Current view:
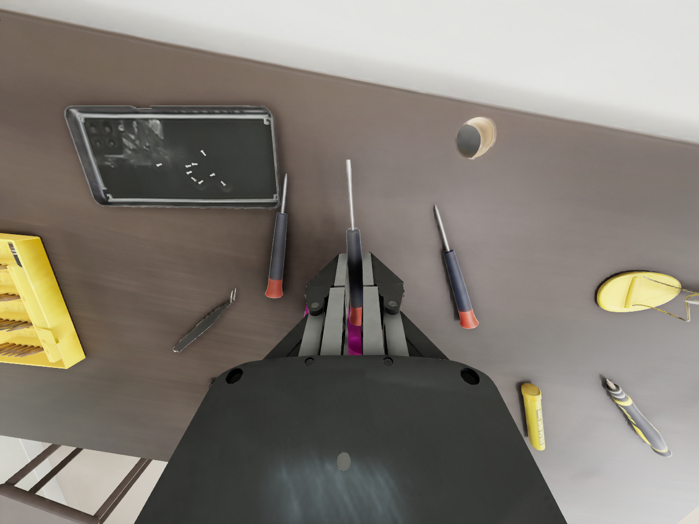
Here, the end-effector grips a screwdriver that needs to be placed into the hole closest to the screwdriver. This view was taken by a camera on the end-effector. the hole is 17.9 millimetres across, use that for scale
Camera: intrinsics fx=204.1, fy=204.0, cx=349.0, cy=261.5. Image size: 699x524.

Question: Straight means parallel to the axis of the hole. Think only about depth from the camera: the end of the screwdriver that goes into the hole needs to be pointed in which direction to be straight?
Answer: Toward the camera

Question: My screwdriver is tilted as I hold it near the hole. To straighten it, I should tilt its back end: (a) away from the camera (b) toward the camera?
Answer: a

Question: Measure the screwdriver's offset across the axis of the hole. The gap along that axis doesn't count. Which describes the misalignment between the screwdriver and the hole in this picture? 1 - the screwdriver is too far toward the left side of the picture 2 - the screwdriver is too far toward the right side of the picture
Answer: 1

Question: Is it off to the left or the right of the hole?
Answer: left

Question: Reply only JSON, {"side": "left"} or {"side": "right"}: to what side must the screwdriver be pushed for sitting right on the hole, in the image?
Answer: {"side": "right"}

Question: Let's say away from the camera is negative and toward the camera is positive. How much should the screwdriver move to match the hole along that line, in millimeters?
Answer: +17 mm

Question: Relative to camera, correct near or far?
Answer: Near

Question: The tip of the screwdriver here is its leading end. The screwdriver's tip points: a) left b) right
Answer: b
